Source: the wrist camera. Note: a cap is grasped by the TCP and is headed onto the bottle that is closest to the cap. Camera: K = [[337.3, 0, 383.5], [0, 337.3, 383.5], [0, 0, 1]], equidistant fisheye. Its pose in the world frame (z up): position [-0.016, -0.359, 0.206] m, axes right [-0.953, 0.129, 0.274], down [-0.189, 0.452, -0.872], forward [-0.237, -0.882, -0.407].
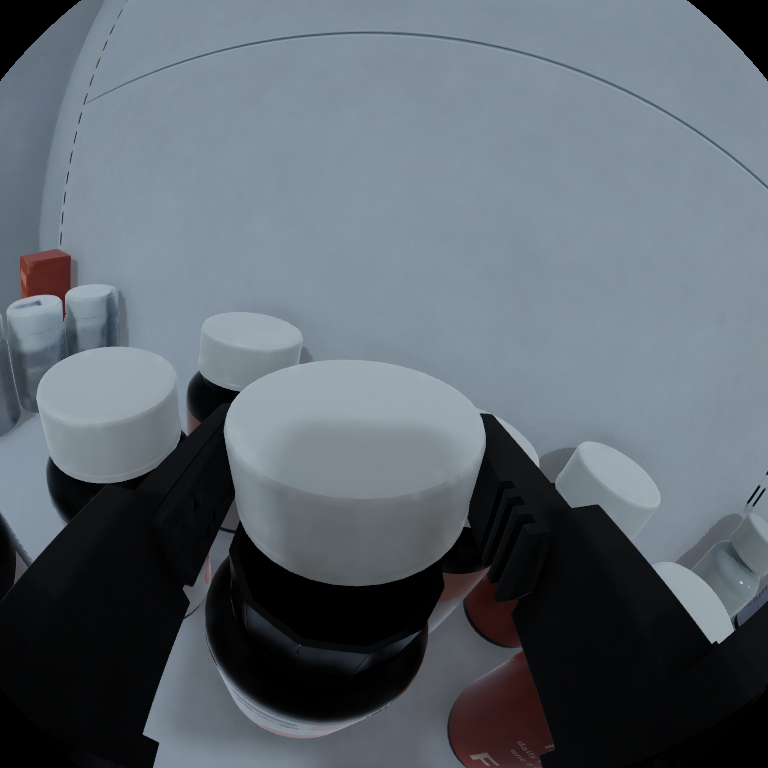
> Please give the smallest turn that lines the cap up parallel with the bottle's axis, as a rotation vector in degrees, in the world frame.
[-2, -11, 0]
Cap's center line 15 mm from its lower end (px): [355, 425]
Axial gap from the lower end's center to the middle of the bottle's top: 6.0 mm
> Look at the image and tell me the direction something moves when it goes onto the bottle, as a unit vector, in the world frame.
[0.00, 0.00, -1.00]
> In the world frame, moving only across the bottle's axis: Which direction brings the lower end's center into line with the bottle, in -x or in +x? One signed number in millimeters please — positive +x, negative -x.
1.7
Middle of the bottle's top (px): [341, 552]
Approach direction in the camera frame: [-0.27, 0.87, 0.41]
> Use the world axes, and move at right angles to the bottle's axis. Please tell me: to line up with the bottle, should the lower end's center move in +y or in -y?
+y
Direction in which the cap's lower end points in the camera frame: [-0.08, 0.90, 0.42]
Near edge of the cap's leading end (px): [320, 582]
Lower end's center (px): [352, 486]
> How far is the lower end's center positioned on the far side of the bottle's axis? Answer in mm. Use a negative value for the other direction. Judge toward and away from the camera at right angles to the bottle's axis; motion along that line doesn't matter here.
12.9
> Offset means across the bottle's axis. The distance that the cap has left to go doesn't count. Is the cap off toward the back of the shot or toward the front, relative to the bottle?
Toward the back
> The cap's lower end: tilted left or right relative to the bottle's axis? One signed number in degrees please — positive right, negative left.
11.1
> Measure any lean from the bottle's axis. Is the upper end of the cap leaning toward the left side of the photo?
Yes
